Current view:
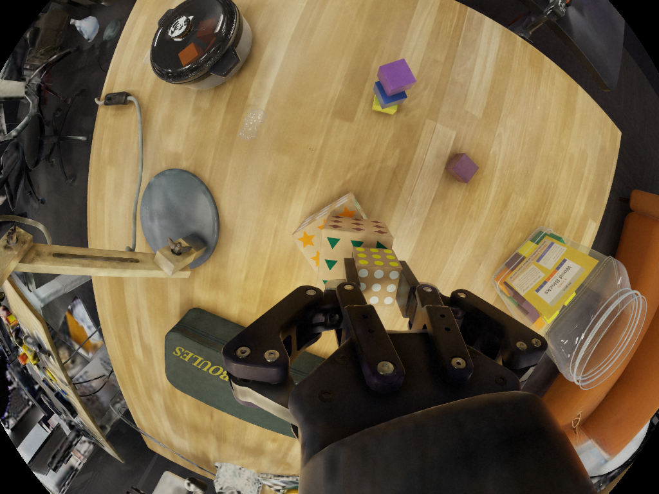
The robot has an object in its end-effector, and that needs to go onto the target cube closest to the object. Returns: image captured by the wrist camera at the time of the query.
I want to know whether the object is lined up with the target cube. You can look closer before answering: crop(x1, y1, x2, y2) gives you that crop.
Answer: crop(280, 160, 470, 350)
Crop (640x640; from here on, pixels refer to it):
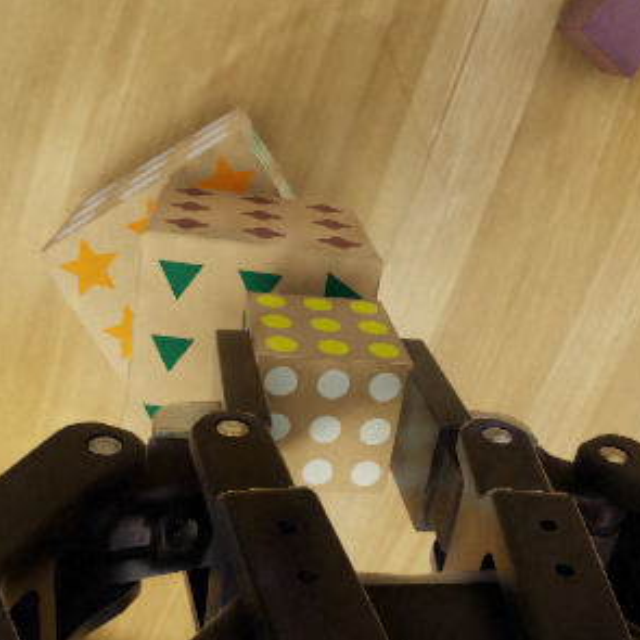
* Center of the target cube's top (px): (247, 358)
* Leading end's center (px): (304, 357)
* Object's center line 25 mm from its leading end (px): (321, 417)
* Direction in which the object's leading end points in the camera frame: [0.01, -0.39, 0.92]
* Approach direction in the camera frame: [0.08, -0.31, 0.95]
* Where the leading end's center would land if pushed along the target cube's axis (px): (302, 344)
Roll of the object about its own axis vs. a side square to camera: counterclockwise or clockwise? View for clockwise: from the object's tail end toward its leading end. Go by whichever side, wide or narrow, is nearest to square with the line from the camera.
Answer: Clockwise
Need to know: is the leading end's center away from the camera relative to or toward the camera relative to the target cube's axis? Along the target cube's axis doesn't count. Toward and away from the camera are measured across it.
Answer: Toward
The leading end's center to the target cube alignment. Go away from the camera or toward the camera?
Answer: Away
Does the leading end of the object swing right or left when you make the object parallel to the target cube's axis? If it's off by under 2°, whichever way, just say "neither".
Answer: Right
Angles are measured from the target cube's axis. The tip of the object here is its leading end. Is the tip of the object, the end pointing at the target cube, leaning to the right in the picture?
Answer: No
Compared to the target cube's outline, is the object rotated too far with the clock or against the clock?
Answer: against
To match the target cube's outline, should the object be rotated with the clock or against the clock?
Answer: with
